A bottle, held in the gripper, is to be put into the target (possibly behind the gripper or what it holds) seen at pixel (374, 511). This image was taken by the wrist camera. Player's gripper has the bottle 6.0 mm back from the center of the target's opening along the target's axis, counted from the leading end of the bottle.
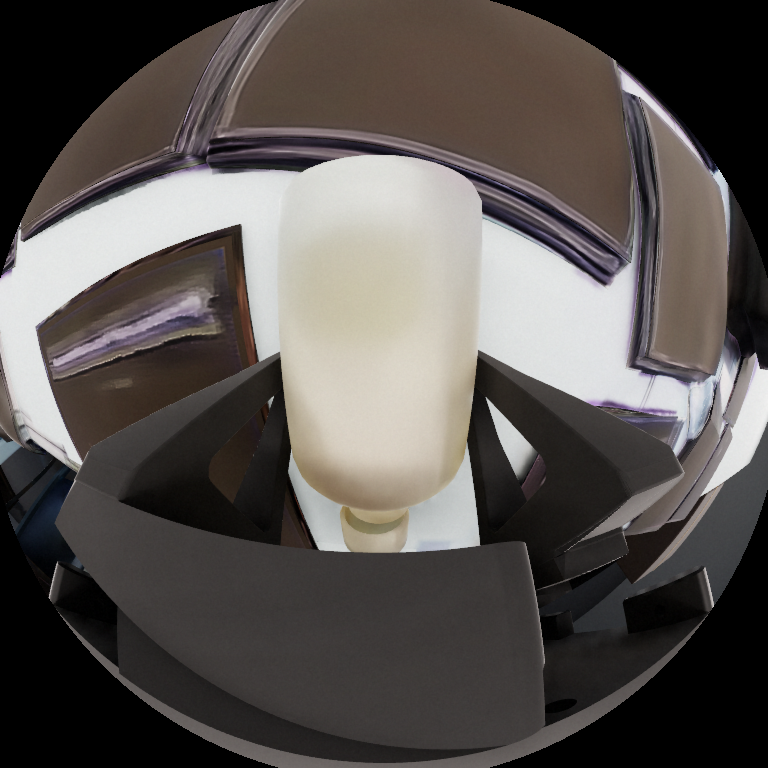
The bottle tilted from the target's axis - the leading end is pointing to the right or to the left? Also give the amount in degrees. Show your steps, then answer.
Leading end at (378, 501)
50 mm back along its center line: (378, 392)
If it were straight, that would be at (376, 392)
The difference has a component of 1.9 px to the right
At about 3.0 px/mm, that's 1.9 / 3.0 = 0.6 mm
Its tail end leans asin(0.6 / 50) = 1° that way, so its leading end points to the left
Answer: 1° left

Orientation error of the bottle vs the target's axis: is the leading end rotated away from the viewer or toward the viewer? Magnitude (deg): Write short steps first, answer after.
If it were straight, the bottle would be seen about 45° from end-on
It's seen about 45° from end-on
Its tail end leans 45 - 45 = 0°
Answer: 0°

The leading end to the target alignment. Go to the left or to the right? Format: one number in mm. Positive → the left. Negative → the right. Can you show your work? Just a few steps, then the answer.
Leading end at (378, 501), target at (374, 511)
Gap along the axis ≈ 6.0 mm
Pushed straight in, it lands at (378, 510)
Its miss has a component of 4.0 px to the right
Scale that way ≈ 2.29 px/mm
Offset = 4.0 / 2.29 = 1.7 mm
Answer: 1.7

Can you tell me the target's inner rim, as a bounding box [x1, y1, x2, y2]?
[344, 491, 404, 534]

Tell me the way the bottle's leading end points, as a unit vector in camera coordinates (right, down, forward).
[-0.01, 0.94, 0.34]

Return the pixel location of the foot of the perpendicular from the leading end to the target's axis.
(374, 501)

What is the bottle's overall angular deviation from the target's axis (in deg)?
1
